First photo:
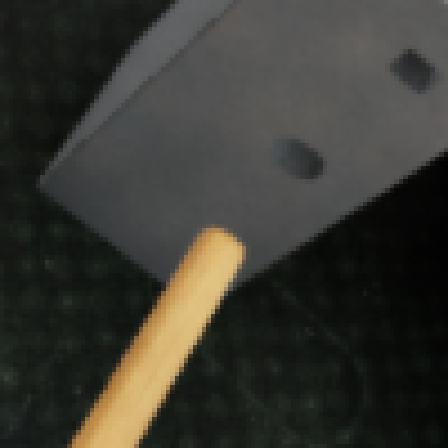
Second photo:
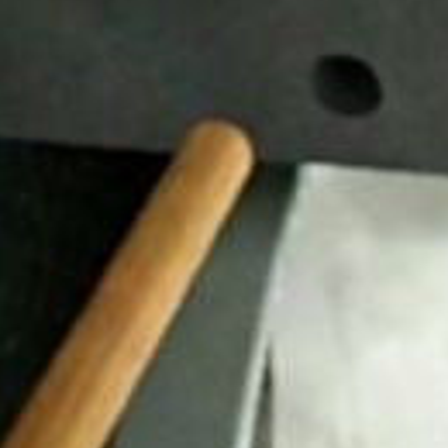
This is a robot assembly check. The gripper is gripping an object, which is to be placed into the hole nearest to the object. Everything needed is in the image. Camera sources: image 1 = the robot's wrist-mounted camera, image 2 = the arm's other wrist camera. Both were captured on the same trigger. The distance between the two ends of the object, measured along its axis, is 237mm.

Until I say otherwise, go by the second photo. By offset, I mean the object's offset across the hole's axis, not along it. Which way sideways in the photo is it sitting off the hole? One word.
left

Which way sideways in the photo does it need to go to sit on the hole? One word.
right

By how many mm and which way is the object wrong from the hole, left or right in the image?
6.4 mm left

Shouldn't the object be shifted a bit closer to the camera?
Yes
